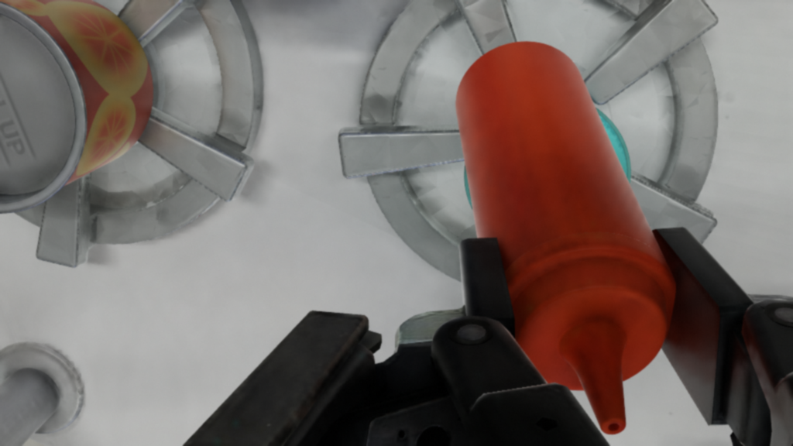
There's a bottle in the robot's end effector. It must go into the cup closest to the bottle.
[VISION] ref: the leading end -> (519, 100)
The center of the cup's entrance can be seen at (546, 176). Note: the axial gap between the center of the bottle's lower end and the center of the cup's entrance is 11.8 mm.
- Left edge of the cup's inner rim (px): (467, 174)
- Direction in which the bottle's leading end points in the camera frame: [-0.03, -0.59, 0.80]
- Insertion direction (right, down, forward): [0.10, -0.29, 0.95]
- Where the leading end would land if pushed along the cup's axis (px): (518, 94)
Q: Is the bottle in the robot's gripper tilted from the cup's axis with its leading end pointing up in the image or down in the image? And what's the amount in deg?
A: Up, 19.6°
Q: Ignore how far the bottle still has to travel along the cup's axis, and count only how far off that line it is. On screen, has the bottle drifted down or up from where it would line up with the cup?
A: Up
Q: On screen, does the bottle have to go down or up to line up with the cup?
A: Down
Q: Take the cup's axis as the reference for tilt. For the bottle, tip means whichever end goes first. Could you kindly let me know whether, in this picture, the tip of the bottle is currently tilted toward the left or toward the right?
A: The tip is tilted toward the left.
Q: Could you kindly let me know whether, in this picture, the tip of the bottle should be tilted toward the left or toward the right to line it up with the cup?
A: The tip should be tilted toward the right.
